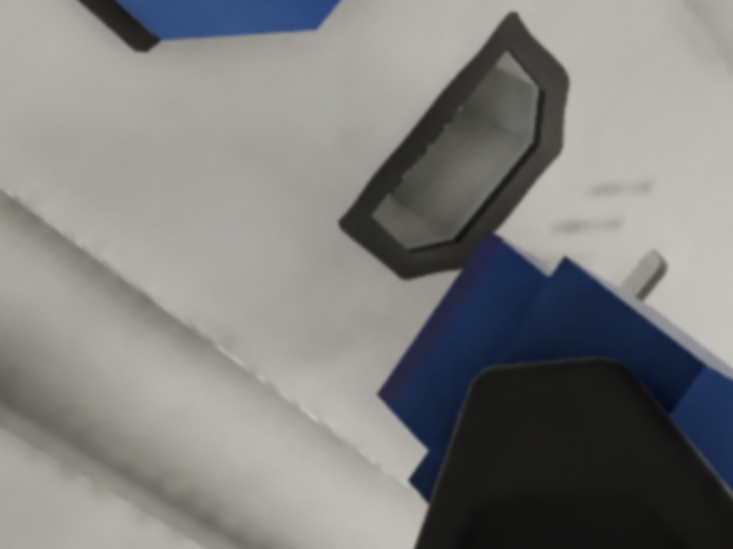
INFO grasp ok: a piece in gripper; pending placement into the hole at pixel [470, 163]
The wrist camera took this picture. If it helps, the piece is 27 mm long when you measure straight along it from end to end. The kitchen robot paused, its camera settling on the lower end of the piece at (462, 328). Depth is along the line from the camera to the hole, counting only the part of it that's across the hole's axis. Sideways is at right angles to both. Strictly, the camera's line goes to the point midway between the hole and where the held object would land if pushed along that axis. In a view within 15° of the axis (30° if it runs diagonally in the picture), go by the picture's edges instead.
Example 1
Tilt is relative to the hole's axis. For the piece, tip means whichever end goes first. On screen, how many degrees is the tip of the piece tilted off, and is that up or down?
4°, up
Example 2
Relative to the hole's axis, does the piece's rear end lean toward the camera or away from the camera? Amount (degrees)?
Toward, 1 deg
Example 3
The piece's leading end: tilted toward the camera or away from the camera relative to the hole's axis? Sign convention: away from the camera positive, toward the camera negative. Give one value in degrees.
1
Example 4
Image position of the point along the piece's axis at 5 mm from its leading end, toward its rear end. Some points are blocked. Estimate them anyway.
(495, 358)
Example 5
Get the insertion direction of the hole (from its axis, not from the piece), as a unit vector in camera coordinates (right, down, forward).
[-0.52, -0.40, 0.76]
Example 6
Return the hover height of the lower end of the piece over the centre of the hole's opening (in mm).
8.7 mm
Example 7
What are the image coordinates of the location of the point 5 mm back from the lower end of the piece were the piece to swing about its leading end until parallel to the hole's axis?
(498, 354)
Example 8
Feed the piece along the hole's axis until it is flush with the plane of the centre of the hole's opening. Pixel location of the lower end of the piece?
(405, 286)
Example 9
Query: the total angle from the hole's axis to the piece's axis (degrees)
5 deg
